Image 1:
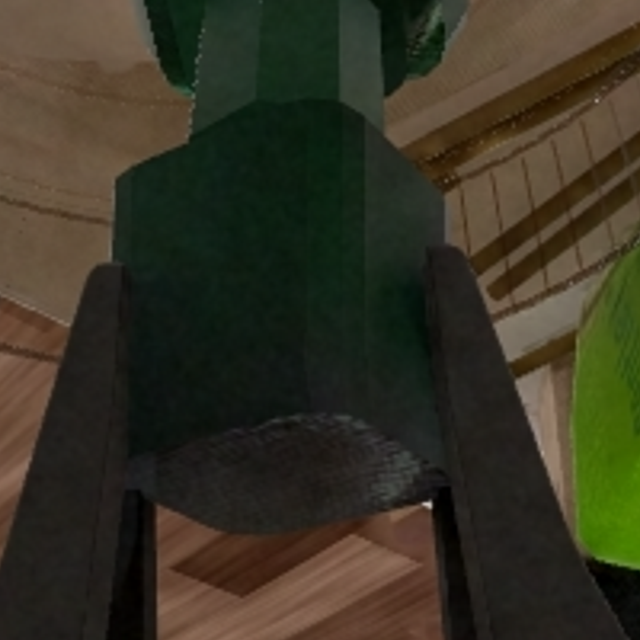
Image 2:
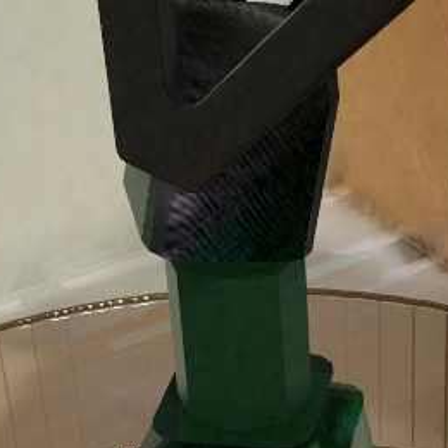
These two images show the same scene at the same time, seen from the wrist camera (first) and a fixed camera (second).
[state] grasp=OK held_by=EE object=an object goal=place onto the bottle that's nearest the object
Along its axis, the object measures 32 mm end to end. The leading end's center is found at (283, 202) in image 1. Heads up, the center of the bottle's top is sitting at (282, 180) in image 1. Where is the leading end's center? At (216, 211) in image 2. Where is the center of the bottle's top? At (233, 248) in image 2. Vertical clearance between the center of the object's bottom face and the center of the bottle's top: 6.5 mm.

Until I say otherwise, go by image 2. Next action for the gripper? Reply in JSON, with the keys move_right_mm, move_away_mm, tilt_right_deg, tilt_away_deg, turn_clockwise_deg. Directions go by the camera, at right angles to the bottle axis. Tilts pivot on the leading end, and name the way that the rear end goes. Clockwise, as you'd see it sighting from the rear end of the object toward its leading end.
{"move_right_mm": 2.5, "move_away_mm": -1.4, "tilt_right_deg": -12, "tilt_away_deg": 4, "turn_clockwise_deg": 0}

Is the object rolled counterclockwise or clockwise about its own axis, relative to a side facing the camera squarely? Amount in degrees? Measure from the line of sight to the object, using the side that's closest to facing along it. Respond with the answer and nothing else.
Counterclockwise, 17°

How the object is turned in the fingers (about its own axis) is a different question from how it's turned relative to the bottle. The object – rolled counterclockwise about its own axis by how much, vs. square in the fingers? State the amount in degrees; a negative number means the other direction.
31

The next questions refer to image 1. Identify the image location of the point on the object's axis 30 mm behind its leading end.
(283, 462)

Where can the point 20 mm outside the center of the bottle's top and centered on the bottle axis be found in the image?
(277, 313)

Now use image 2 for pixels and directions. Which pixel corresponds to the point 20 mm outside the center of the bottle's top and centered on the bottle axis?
(225, 141)

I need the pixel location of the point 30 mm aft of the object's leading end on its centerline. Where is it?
(243, 50)

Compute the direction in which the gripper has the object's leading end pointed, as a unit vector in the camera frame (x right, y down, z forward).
[-0.15, 0.83, 0.54]

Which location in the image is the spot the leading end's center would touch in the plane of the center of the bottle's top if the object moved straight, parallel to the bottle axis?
(218, 245)

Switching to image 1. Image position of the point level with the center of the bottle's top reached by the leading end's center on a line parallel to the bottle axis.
(284, 161)
